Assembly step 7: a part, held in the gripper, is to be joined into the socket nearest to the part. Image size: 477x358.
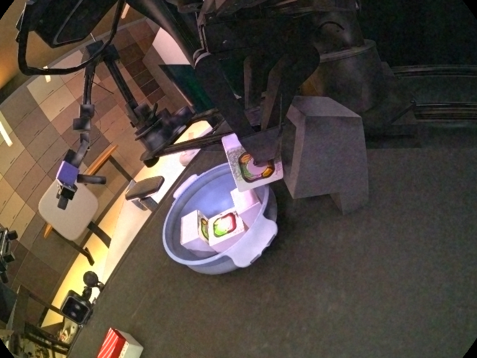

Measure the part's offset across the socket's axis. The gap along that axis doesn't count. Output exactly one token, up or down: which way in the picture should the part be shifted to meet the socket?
up

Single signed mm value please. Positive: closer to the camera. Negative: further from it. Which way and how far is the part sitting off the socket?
-10.5

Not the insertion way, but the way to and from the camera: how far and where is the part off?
10.5 mm too far from the camera

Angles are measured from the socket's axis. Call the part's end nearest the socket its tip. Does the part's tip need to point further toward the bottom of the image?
Yes

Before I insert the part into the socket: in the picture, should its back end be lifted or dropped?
Lifted

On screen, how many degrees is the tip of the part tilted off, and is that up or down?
13°, up
